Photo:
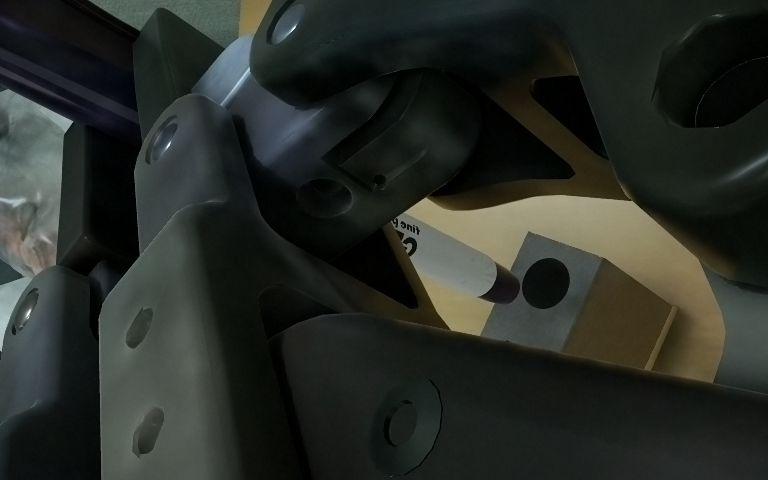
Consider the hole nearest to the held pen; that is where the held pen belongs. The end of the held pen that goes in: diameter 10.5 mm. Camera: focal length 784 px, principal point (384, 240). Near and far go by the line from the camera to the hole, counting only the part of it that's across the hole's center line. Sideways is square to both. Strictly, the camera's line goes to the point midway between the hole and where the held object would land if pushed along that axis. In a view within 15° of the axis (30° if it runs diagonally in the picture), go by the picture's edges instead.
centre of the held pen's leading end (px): (509, 290)
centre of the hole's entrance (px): (545, 283)
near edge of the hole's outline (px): (566, 294)
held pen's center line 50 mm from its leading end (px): (381, 228)
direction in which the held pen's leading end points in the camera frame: [0.63, 0.30, 0.71]
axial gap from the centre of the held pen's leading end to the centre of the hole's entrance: 1.62 cm
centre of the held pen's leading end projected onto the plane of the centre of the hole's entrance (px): (541, 307)
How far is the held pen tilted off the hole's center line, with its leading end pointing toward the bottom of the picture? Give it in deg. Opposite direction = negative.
-1
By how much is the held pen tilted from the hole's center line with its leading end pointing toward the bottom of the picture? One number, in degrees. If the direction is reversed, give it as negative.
-1
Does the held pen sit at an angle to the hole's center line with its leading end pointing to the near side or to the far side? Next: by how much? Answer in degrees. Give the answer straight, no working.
0°
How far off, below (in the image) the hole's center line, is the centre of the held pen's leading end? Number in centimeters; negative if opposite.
0.61
